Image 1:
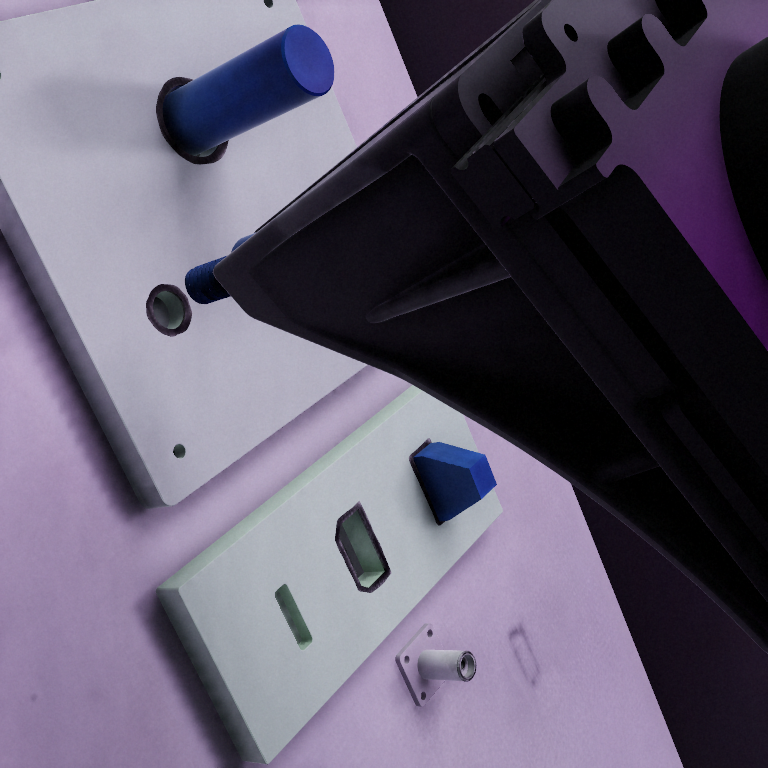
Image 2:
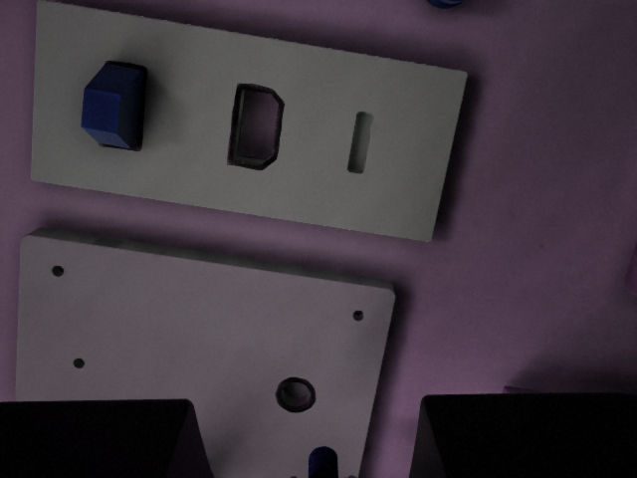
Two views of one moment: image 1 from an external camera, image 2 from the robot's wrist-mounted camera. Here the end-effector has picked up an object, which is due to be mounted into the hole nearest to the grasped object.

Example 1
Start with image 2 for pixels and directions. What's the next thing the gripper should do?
Move the object 8 mm left and 5 mm to the near side. Then push it straight in.
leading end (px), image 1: (200, 285)
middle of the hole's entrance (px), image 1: (169, 309)
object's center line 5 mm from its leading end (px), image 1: (215, 280)
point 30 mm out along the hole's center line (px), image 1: (253, 282)
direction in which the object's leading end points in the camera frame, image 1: [-0.74, 0.15, 0.65]
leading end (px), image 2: (323, 458)
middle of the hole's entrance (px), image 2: (295, 395)
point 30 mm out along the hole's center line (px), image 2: (292, 452)
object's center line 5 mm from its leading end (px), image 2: (323, 469)
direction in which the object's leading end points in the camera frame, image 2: [0.01, -0.27, 0.96]
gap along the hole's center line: 24 mm
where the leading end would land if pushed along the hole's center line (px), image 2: (322, 410)
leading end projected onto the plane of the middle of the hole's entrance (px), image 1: (133, 308)
